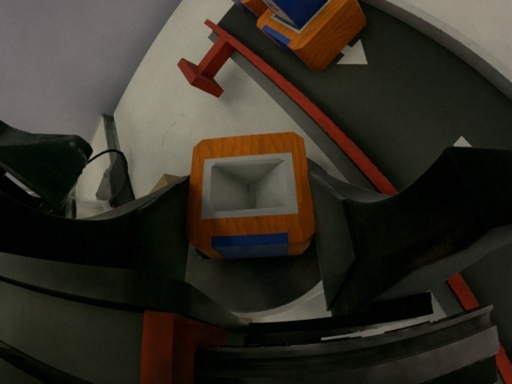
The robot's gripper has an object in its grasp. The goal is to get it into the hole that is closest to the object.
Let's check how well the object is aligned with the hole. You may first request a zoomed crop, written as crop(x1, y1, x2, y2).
crop(160, 120, 400, 360)
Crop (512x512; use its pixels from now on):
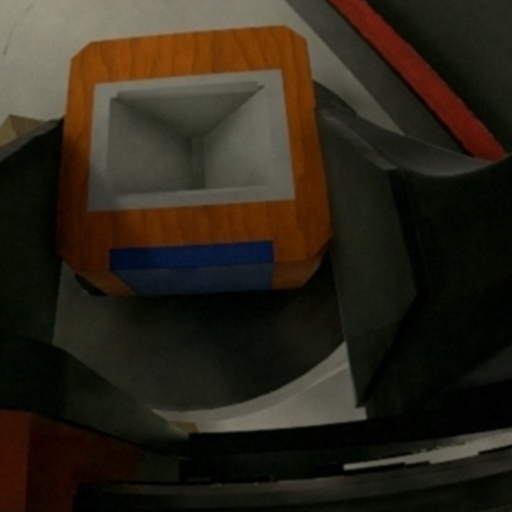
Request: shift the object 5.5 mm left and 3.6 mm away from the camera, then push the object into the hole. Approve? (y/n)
No. Tilt the object's rear end 12° away from the camera, pivoting on its leading end. Roll it 5° clockwise, as seen from its rear end. Then make that move, and slide it straight in.
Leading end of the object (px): (201, 186)
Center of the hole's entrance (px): (186, 201)
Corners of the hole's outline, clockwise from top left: (107, 125), (289, 117), (290, 299), (71, 294)
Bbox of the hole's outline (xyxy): [71, 117, 290, 299]
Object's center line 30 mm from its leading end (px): (188, 141)
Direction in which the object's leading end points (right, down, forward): [0.09, 0.41, 0.91]
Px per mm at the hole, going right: 3.3
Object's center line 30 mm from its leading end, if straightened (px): (180, 120)
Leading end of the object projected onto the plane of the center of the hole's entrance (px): (207, 205)
